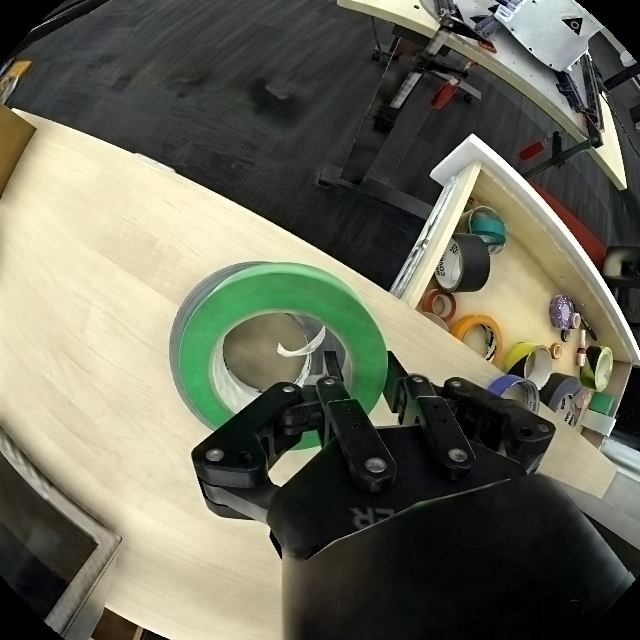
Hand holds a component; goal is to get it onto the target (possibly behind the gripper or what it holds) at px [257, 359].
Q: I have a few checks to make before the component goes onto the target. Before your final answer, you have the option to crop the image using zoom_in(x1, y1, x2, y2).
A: zoom_in(140, 170, 490, 520)
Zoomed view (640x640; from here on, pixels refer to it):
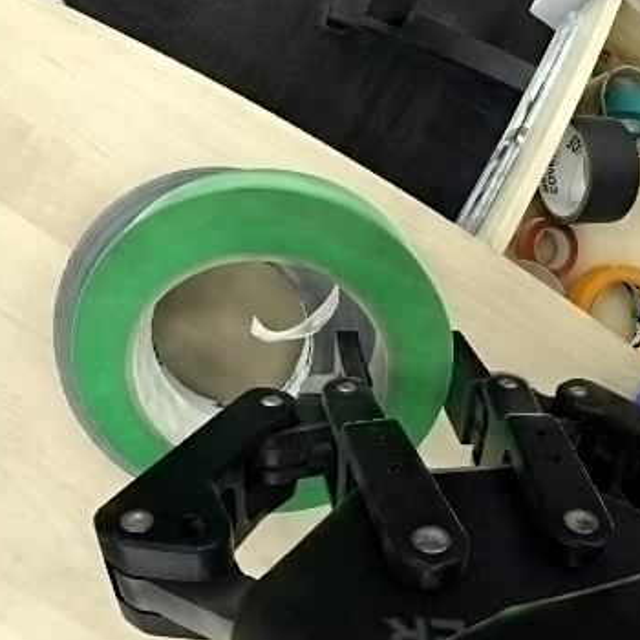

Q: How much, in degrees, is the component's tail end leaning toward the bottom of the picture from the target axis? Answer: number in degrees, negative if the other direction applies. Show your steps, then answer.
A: Leading end at x=260, y=341
20 mm back along its center line: x=255, y=373
If it were straight, that would be at x=257, y=353
The difference has a component of 21.1 px toward the bottom of the picture
At about 3.24 px/mm, that's 21.1 / 3.24 = 6.5 mm
Its tail end leans asin(6.5 / 20) = 19° that way, so its leading end points toward the top of the picture
So: 19

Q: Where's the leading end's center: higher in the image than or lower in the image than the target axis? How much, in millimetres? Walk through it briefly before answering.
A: Leading end at x=260, y=341, target at x=215, y=346
Gap along the axis ≈ 26.1 mm
Pushed straight on, it lands at x=262, y=329
Its miss has a component of 16.3 px toward the top of the picture
Scale that way ≈ 2.54 px/mm
Offset = 16.3 / 2.54 = 6.4 mm
So: 6.4 mm higher
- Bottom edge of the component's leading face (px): x=268, y=470
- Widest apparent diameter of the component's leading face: 338 px
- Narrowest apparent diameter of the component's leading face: 298 px
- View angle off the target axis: 13 deg
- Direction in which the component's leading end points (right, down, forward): [-0.04, -0.37, 0.93]
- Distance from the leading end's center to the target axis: 19.7 mm
